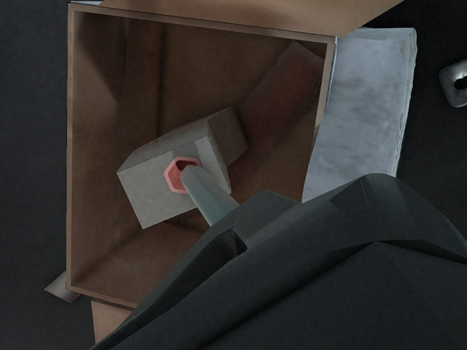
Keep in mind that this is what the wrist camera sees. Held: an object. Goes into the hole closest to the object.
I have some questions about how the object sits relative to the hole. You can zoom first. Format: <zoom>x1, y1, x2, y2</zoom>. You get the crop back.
<zoom>140, 140, 240, 240</zoom>
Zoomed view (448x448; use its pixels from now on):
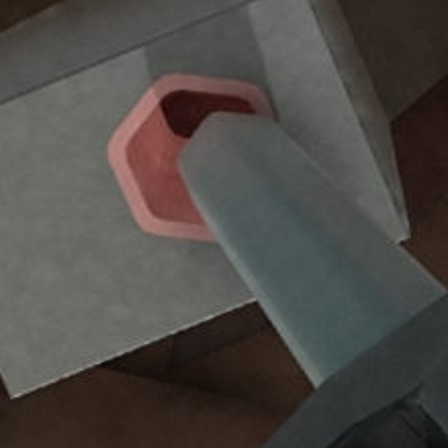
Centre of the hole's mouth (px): [200, 158]
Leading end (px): [234, 164]
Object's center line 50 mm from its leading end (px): [354, 309]
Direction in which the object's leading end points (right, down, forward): [-0.20, -0.16, 0.97]
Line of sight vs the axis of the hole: 12 degrees
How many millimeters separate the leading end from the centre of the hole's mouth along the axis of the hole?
Can't tell exactly from nearly end-on: roughly 0 to 8 mm. A look from the side would settle it.
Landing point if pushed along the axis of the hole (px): [234, 161]
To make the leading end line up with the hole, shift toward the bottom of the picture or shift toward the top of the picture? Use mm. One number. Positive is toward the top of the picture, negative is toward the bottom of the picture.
0.2
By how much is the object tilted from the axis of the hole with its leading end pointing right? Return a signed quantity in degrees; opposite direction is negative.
-9
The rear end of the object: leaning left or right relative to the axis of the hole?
Right
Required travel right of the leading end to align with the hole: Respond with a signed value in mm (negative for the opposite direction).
-2.6
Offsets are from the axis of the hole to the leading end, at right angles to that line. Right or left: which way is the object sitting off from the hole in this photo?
right
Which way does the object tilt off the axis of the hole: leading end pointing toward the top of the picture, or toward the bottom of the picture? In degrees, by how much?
Down, 2 degrees
